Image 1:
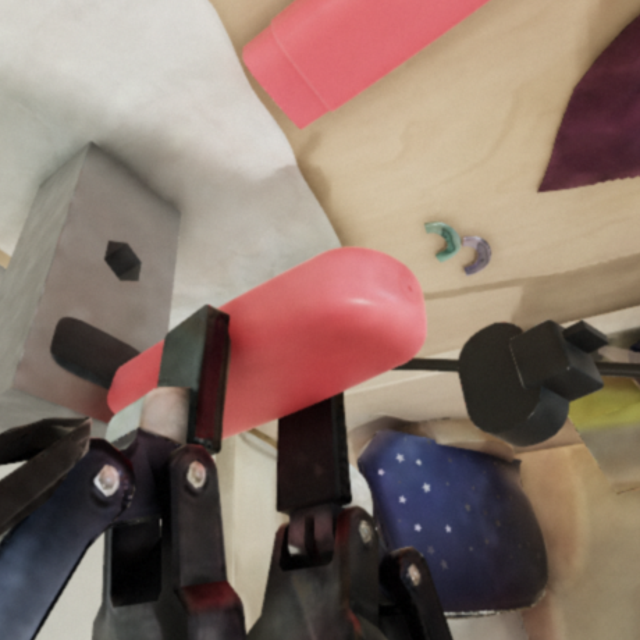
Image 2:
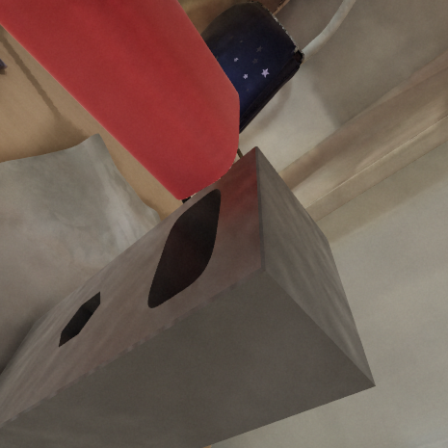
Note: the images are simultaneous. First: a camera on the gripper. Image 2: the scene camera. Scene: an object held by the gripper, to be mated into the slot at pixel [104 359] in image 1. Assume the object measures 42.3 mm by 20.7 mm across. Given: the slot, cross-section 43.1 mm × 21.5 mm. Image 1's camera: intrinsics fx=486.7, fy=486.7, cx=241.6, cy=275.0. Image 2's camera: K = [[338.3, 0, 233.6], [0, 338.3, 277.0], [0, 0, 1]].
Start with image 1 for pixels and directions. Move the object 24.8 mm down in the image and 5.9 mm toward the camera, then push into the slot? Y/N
No. That move goes the wrong way. Swing the object's rear end 4° down in the image and 12° away from the camera, pivoting on its leading end. Roll it 7° counterclockwise, as seen from its rear end. Shift the object 24.8 mm up in the image and 5.9 mm toward the camera. Then guide it straight in.
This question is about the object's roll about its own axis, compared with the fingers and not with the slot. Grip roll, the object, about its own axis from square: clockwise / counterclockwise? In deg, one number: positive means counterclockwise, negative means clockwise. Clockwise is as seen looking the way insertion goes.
-4
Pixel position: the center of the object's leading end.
(161, 407)
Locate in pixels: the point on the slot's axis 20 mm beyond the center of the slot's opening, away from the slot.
(140, 340)
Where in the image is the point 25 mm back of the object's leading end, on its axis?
(201, 388)
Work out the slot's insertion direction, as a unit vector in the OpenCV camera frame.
[-0.77, 0.40, 0.49]
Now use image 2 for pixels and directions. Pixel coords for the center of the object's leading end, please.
(208, 140)
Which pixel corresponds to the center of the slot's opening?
(187, 240)
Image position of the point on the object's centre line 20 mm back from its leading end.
(155, 74)
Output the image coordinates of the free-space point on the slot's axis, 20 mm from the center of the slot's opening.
(127, 183)
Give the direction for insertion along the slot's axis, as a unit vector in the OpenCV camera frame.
[0.63, 0.61, 0.48]
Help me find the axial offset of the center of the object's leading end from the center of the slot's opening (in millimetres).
11.7
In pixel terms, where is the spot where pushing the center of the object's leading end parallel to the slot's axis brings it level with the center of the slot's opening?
(235, 173)
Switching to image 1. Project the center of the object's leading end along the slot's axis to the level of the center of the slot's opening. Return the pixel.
(140, 416)
